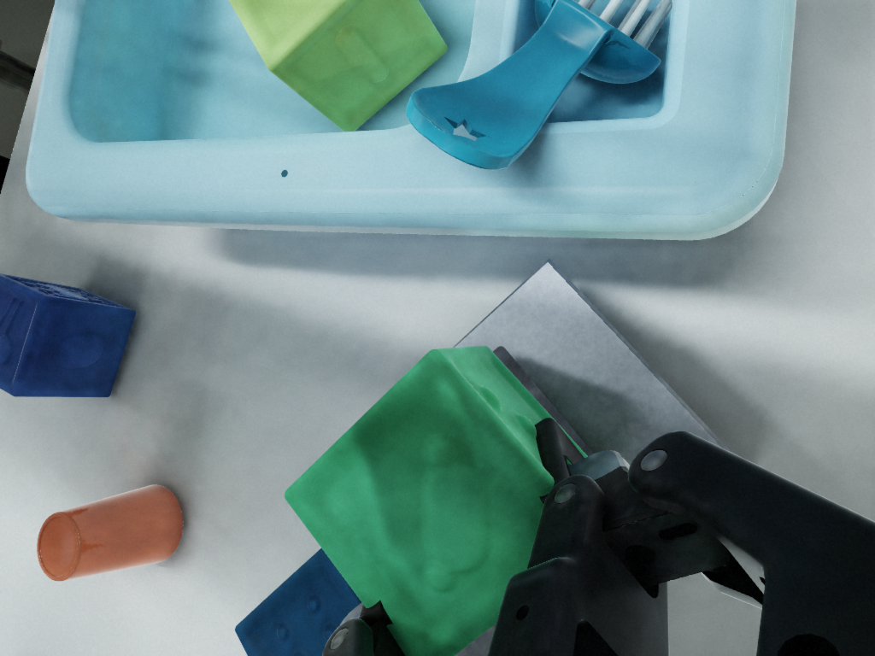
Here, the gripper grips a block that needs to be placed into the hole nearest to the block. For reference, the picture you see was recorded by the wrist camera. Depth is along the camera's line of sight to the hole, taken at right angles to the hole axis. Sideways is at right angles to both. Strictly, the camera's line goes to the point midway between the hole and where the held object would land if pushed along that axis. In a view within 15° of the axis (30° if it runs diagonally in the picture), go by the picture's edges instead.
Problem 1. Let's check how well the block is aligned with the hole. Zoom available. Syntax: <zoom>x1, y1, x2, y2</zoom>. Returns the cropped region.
<zoom>290, 166, 780, 656</zoom>
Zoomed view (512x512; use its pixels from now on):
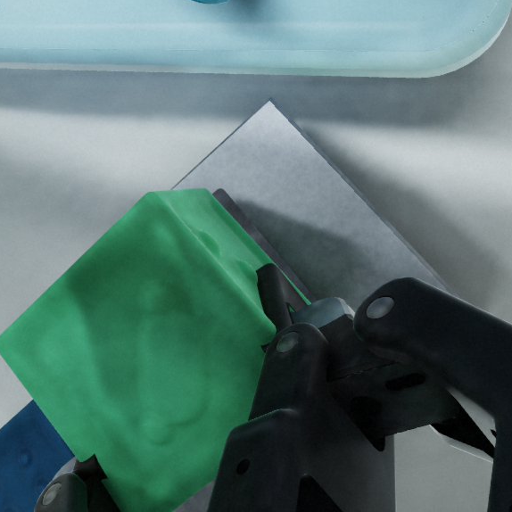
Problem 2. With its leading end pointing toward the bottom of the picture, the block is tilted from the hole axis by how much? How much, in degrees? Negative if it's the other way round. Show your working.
Leading end at (199, 311)
50 mm back along its center line: (147, 362)
If it were straight, that would be at (128, 335)
The difference has a component of 31.1 px toward the bottom of the picture
At about 4.67 px/mm, that's 31.1 / 4.67 = 6.7 mm
Its rear end leans asin(6.7 / 50) = 8° that way, so its leading end points toward the top of the picture
So: -8
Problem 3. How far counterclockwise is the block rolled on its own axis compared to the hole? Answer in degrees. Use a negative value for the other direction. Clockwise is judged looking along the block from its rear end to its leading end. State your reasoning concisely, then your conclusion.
Across its leading end, its midline runs from (142, 244) to (261, 383)
Matched to the hole, that would run from (143, 242) to (259, 385)
So it's rolled about 1° counterclockwise
So: 1
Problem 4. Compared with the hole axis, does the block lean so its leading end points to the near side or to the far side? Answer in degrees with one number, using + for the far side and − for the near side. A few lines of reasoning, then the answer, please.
Leading end at (199, 311)
50 mm back along its center line: (147, 362)
If it were straight, that would be at (128, 335)
The difference has a component of 9.2 px to the near side
At about 4.07 px/mm, that's 9.2 / 4.07 = 2.3 mm
Its rear end leans asin(2.3 / 50) = 3° that way, so its leading end points to the far side
So: 3
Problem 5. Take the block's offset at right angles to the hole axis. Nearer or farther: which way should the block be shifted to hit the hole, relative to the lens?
Nearer
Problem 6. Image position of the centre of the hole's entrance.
(210, 308)
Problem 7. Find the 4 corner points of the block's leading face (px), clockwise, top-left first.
(83, 299), (204, 184), (332, 325), (194, 438)
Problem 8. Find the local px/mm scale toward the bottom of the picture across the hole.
3.3
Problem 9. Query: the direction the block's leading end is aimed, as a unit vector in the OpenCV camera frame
[0.30, 0.01, 0.95]
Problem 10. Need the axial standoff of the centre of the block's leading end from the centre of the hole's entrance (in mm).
9.0 mm
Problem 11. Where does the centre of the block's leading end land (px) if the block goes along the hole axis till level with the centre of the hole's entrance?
(208, 308)
